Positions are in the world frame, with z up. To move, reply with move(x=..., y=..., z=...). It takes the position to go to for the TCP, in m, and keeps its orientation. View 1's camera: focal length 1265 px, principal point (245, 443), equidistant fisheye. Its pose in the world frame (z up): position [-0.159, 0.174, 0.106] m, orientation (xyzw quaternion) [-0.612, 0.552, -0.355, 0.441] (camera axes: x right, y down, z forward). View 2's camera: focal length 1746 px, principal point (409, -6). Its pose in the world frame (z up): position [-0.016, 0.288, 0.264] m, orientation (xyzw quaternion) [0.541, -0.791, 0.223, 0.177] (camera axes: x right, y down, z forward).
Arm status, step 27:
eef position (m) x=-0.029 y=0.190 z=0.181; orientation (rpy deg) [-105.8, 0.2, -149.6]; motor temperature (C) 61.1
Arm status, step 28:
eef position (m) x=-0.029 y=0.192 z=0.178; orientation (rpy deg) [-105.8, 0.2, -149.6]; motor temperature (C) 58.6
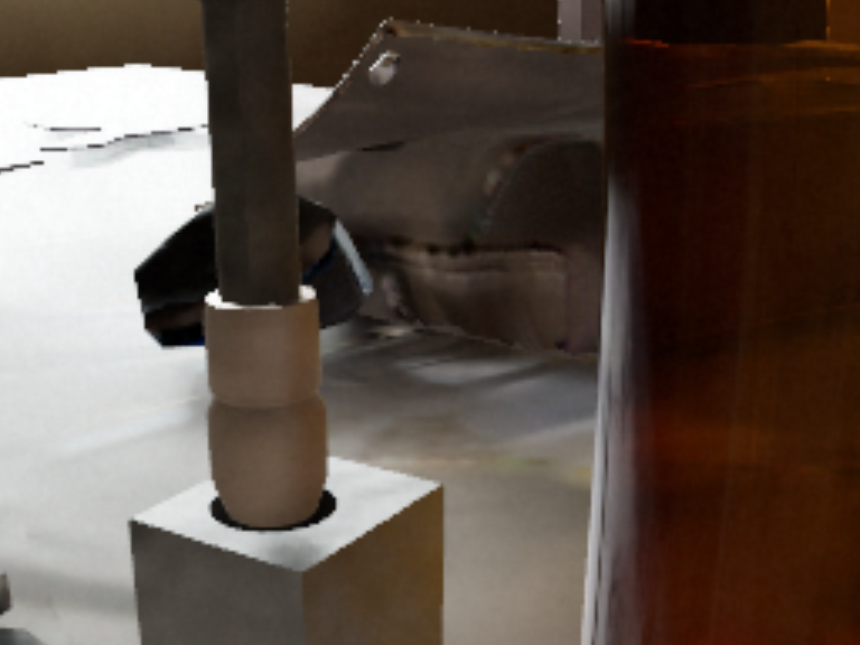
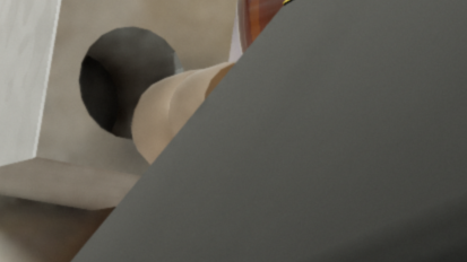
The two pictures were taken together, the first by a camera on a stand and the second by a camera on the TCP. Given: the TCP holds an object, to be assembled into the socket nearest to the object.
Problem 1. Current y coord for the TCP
0.192

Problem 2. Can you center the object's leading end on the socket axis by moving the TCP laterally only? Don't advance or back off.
move(x=-0.022, y=0.193, z=0.178)

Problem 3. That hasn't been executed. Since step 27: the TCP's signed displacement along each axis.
x=0.000 y=0.002 z=-0.003
